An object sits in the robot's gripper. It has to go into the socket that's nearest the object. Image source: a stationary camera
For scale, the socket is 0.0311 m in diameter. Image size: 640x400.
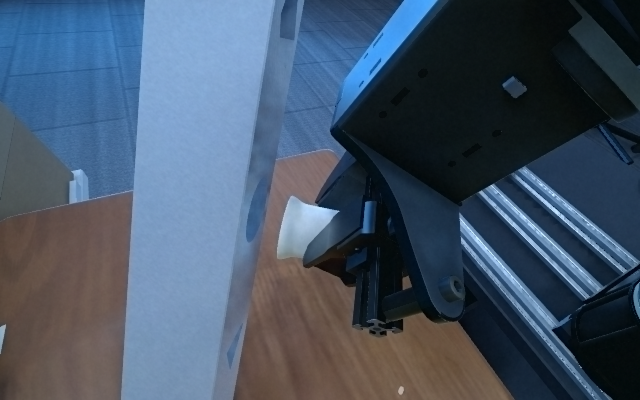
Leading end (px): (285, 226)
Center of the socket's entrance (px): (257, 209)
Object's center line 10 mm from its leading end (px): (306, 231)
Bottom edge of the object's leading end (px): (278, 258)
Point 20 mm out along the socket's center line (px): (299, 219)
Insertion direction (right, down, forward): [-0.98, -0.22, 0.01]
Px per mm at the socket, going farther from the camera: 0.5
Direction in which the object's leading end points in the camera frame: [-0.98, -0.20, 0.02]
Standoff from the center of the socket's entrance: 14 mm
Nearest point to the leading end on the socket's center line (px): (287, 216)
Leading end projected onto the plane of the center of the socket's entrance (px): (255, 220)
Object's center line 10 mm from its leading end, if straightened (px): (306, 231)
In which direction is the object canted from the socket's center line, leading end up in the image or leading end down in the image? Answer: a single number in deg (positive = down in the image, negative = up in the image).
1.0
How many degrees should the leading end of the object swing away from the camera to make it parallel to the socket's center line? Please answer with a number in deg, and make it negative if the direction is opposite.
-0.6
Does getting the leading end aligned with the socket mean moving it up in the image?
Yes
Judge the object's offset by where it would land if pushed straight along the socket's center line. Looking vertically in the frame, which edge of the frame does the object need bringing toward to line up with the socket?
The top edge
